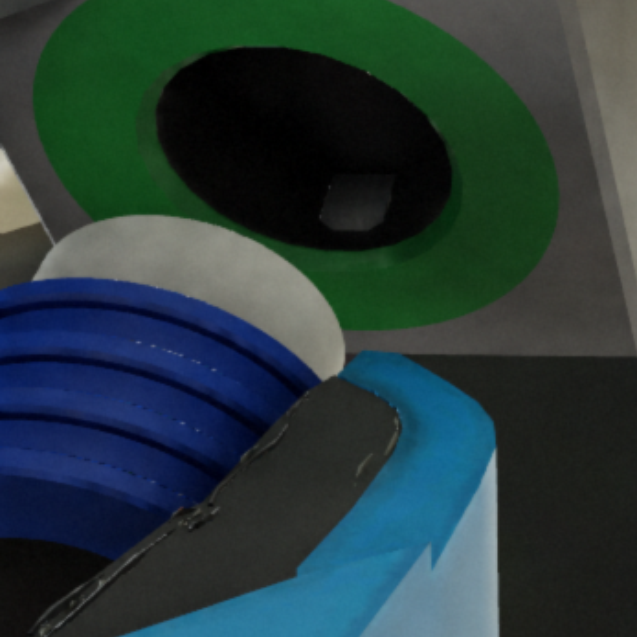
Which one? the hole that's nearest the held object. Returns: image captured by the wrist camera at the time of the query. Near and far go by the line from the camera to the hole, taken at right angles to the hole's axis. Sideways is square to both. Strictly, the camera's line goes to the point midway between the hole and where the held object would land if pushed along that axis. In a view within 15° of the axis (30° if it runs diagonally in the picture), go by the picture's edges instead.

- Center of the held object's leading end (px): (194, 321)
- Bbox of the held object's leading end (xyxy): [39, 209, 346, 422]
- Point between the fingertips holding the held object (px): (135, 477)
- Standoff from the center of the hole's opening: 21 mm
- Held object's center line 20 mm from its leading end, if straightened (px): (136, 475)
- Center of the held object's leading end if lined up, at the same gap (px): (248, 307)
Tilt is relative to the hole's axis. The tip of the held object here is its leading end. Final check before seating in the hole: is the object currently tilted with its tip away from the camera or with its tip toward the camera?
It is tilted with its tip 5° away from the camera.
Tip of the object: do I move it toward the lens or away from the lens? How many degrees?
Toward the lens, 5°
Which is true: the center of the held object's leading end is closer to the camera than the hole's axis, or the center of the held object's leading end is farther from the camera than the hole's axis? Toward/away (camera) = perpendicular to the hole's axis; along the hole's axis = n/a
Farther
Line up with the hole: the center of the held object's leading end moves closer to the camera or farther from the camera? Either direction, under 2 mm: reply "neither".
Closer
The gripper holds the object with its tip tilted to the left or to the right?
The tip is tilted to the right.
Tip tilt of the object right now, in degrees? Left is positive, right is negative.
-3°
